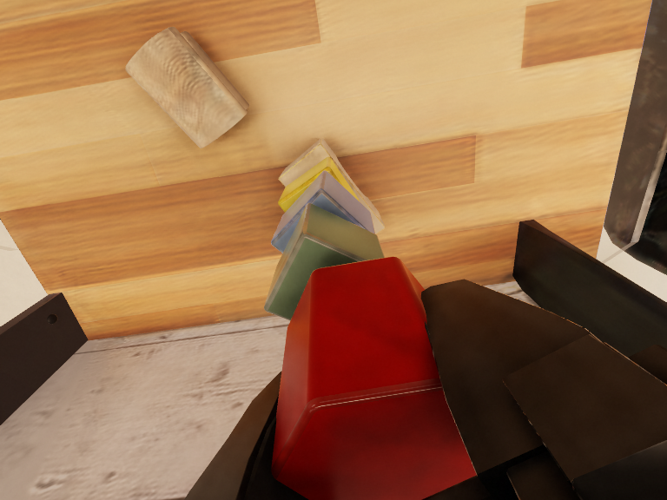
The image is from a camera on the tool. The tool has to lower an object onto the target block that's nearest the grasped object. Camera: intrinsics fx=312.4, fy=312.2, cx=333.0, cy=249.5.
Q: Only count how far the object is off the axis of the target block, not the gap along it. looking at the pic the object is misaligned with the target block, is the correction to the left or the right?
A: to the left
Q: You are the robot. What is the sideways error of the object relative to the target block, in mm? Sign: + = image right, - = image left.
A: +10.0 mm
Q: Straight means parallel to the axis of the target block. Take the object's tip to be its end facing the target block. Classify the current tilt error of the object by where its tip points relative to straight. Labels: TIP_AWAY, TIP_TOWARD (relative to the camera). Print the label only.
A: TIP_TOWARD
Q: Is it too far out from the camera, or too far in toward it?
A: Too far out from the camera, 5.0 mm.
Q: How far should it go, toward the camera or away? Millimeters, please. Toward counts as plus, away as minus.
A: +5.0 mm
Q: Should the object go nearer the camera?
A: Yes
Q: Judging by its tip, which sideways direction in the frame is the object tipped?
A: Left
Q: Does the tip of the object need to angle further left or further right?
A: Further right
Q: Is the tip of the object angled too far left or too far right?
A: Too far left
